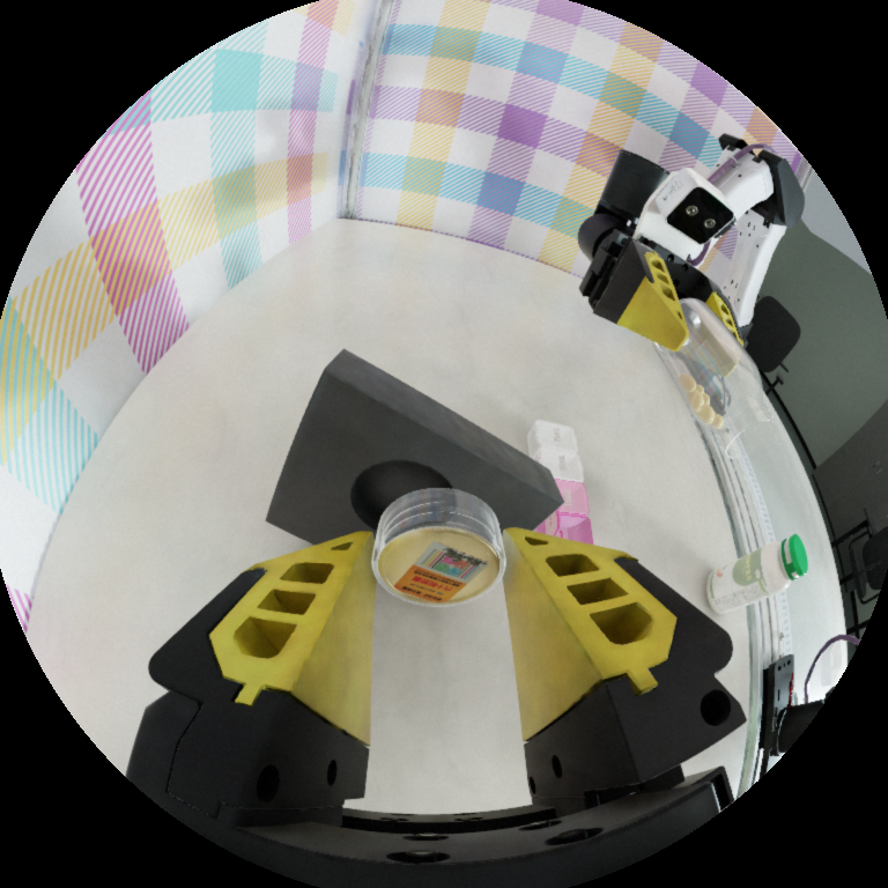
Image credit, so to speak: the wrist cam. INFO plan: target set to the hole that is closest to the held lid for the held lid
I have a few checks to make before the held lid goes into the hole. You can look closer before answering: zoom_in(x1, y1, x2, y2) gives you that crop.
zoom_in(230, 370, 540, 680)
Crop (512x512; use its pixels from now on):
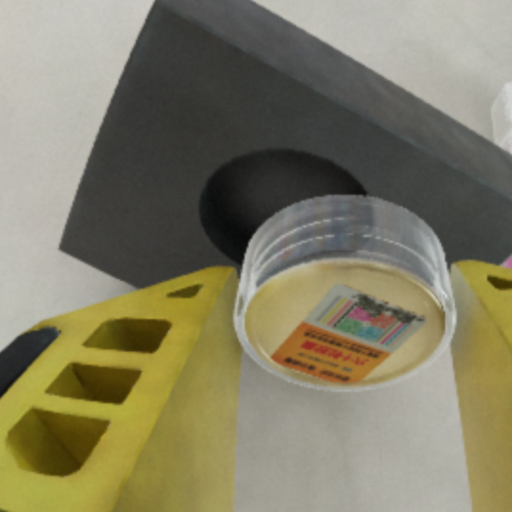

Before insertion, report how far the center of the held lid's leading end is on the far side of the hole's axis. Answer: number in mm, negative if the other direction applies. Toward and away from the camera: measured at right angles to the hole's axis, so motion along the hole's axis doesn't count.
-4

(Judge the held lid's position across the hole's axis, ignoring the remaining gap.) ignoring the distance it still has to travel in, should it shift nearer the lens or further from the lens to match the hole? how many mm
further from the lens, 4 mm

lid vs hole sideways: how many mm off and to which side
13 mm, right

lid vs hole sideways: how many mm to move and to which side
13 mm, left

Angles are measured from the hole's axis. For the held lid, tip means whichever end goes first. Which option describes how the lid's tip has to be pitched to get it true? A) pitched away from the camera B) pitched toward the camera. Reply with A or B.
B

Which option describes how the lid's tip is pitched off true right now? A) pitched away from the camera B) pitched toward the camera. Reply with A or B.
A

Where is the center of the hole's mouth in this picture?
(285, 220)

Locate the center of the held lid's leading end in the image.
(344, 274)

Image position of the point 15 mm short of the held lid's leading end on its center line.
(345, 334)

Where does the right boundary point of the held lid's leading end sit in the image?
(443, 278)

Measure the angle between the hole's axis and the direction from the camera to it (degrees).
44°

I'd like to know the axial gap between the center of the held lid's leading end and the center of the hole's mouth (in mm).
19 mm

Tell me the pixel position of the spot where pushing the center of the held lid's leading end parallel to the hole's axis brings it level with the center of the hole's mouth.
(344, 210)
